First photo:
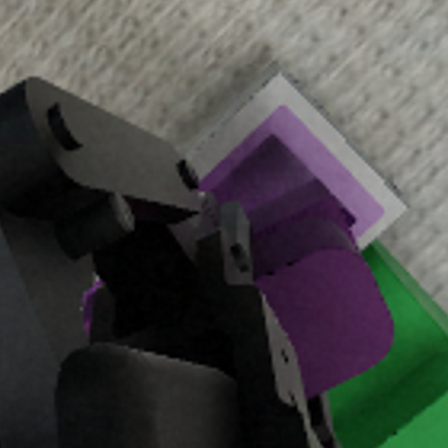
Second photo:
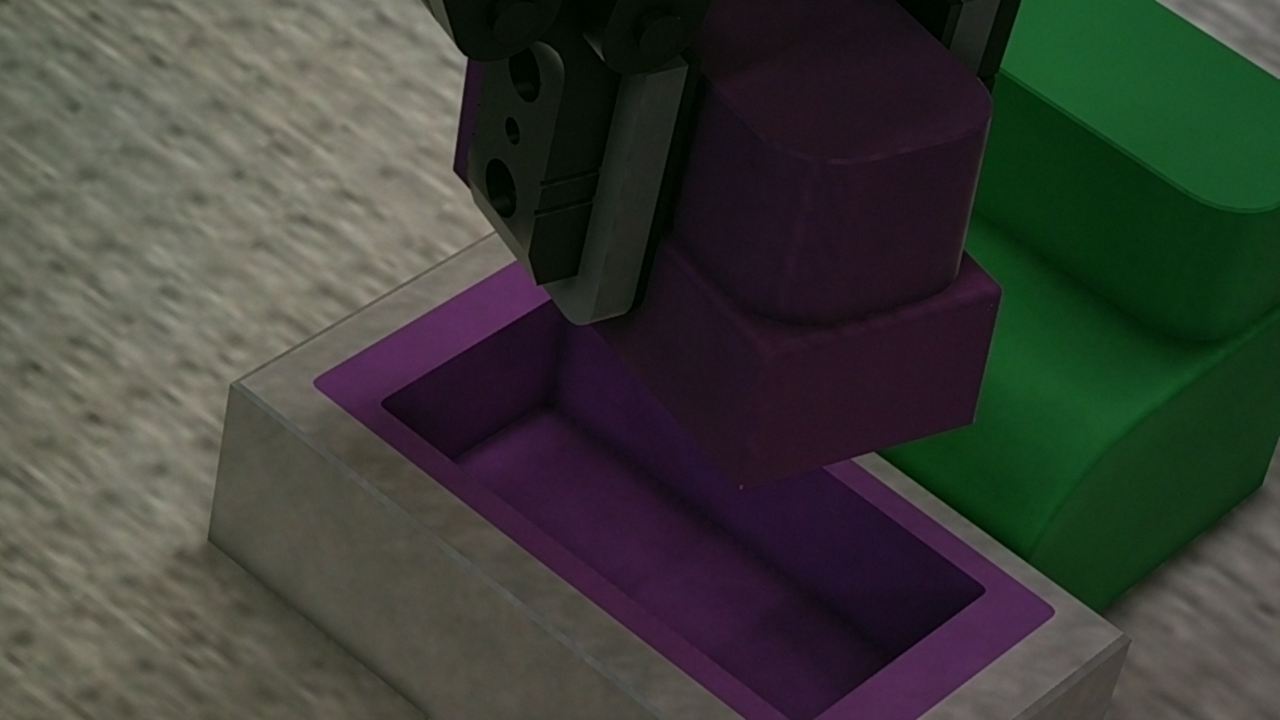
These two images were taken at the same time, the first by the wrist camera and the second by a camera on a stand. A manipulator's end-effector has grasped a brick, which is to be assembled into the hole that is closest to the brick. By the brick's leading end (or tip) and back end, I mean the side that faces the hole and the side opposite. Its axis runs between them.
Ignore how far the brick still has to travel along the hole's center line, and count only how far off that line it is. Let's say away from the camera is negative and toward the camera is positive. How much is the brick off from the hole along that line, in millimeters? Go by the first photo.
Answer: +3 mm

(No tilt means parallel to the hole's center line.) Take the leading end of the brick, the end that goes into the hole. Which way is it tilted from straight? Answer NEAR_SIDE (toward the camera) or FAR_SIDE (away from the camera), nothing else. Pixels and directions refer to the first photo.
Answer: FAR_SIDE

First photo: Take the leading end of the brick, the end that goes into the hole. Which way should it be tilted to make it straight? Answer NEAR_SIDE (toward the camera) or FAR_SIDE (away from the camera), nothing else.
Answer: NEAR_SIDE

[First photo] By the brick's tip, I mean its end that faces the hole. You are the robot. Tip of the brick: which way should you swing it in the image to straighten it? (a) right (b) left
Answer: a

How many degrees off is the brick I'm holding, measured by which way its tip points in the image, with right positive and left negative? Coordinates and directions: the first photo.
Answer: -4°

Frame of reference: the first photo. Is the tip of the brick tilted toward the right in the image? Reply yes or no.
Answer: no

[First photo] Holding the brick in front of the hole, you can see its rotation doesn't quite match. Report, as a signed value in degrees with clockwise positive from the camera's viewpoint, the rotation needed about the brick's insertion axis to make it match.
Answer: -17 degrees
